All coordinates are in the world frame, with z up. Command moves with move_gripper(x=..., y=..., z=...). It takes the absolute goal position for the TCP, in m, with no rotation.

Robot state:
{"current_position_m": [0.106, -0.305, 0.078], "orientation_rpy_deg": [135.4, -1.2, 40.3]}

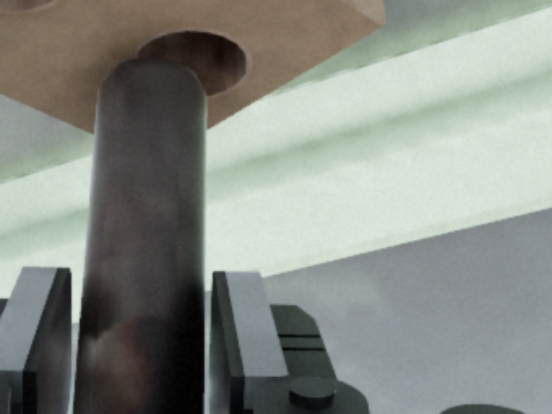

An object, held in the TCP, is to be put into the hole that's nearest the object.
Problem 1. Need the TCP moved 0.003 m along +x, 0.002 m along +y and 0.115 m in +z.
move_gripper(x=0.109, y=-0.303, z=0.193)
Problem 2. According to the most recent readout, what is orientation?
[135.4, -1.2, 40.3]
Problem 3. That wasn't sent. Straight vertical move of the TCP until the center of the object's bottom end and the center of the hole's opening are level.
move_gripper(x=0.106, y=-0.305, z=0.075)
